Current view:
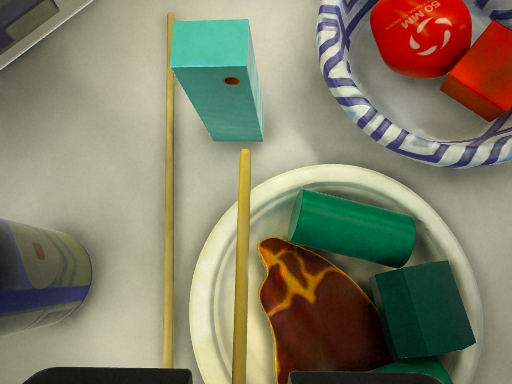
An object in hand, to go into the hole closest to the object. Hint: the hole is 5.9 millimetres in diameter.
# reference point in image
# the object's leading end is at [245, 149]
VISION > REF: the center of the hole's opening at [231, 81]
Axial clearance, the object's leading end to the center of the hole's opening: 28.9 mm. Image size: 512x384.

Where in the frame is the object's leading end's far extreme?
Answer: [245, 151]
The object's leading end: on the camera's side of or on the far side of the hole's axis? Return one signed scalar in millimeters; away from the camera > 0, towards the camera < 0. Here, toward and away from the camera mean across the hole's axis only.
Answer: +2.1
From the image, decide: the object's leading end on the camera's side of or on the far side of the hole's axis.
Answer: Far side
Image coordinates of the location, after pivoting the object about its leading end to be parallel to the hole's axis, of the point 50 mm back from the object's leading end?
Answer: [240, 276]
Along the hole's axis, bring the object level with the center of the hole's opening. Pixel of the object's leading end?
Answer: [248, 84]
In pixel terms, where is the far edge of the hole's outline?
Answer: [231, 84]
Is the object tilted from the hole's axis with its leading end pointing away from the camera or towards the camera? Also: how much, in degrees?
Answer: Away, 1.0°
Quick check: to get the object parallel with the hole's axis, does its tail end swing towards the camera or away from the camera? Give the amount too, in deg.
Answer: Away, 1.0°
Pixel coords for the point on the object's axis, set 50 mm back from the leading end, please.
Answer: [241, 276]
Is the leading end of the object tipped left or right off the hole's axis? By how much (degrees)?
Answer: Left, 0.7°
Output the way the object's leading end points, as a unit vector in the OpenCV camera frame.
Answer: [0.02, -0.97, 0.23]
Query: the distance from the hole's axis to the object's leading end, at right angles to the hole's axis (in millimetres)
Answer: 7.4 mm
